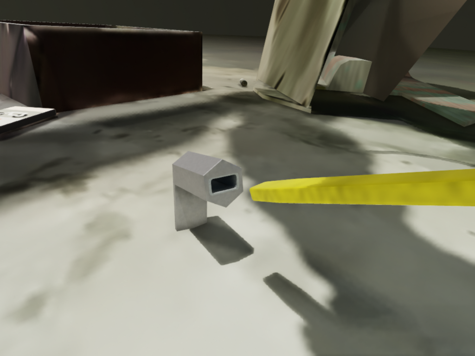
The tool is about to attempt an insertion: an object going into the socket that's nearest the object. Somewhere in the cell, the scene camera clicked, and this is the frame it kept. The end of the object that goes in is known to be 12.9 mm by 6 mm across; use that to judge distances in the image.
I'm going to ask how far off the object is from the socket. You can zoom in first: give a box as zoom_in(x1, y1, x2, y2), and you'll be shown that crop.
zoom_in(190, 110, 350, 270)
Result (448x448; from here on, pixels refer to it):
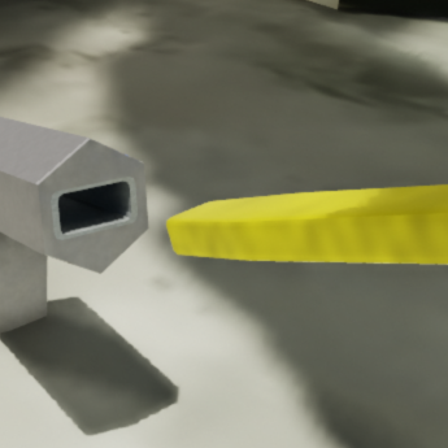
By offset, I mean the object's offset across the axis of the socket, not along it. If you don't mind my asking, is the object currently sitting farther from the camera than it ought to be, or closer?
farther
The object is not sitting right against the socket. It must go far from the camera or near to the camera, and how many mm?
Near to the camera, by 5.0 mm.
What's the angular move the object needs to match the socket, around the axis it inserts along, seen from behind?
7.0 degrees clockwise
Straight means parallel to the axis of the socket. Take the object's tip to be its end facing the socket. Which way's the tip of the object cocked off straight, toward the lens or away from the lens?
Away
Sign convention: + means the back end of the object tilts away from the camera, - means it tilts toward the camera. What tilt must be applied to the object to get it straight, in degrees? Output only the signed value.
+5.4
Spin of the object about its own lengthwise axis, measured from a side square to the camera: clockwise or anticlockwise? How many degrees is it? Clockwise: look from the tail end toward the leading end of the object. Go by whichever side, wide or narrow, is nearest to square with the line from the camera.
Anticlockwise, 18.1 degrees
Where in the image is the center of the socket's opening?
[95, 207]
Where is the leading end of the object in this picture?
[191, 227]
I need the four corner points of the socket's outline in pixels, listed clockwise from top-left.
[57, 195], [129, 179], [132, 219], [61, 236]
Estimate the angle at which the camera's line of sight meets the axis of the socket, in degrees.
31.3 degrees
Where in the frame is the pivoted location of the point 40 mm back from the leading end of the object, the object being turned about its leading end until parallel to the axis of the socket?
[389, 296]
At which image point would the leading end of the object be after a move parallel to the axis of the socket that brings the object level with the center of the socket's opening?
[122, 203]
